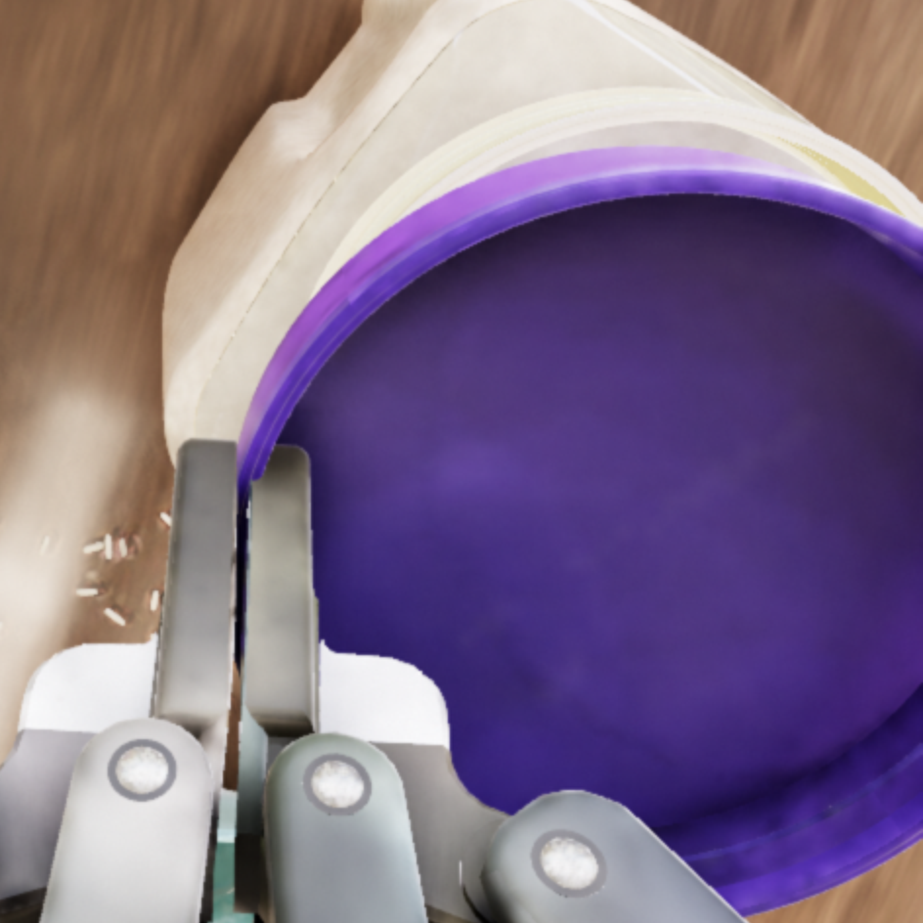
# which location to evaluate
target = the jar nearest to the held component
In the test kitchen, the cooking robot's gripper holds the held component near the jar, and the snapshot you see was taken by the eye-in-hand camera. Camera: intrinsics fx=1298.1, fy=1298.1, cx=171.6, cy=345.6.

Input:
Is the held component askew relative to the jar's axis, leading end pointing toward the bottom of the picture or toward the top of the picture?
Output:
up

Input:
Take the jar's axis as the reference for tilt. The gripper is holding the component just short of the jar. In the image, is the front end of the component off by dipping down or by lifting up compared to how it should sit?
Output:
up

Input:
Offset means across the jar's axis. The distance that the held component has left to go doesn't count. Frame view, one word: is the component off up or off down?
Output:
down

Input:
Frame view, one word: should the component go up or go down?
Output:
up

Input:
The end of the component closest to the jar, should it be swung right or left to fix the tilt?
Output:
It should be swung left.

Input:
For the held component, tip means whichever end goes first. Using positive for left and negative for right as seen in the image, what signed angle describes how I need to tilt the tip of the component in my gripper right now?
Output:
2°

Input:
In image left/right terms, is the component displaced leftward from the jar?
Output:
Yes

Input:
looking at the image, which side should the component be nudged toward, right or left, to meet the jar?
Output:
right
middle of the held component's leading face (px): [610, 521]
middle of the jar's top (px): [648, 457]
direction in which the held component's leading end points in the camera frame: [0.05, -0.34, 0.94]
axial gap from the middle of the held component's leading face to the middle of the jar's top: 7.4 mm
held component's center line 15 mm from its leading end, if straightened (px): [654, 571]
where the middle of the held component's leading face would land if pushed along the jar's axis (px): [591, 499]
